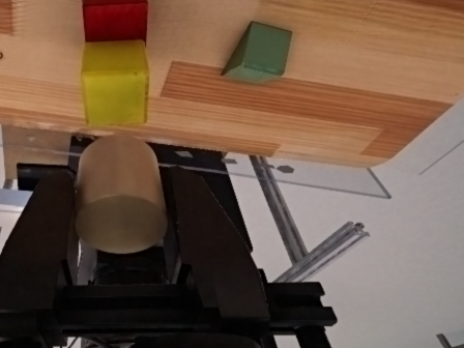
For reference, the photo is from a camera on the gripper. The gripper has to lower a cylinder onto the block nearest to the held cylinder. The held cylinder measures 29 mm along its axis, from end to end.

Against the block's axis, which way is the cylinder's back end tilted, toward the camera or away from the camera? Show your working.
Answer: If it were straight, the cylinder would be seen about 47° from end-on
It's seen about 41° from end-on
Its back end leans 47 - 41 = 6° toward the camera, so its leading end points away from the camera
Answer: toward
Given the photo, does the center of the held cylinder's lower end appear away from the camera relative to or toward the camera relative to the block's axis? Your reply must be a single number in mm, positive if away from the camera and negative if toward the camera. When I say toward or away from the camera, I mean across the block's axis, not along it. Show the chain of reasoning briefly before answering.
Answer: Leading end at (117, 165), block at (115, 101)
Gap along the axis ≈ 36.1 mm
Pushed straight on, it lands at (116, 106)
Its miss has a component of 4.6 px away from the camera
Scale that way ≈ 1.82 px/mm
Offset = 4.6 / 1.82 = 2.5 mm
Answer: 2.5
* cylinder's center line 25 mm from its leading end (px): (120, 217)
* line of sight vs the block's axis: 36 deg
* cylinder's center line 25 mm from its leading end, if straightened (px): (119, 222)
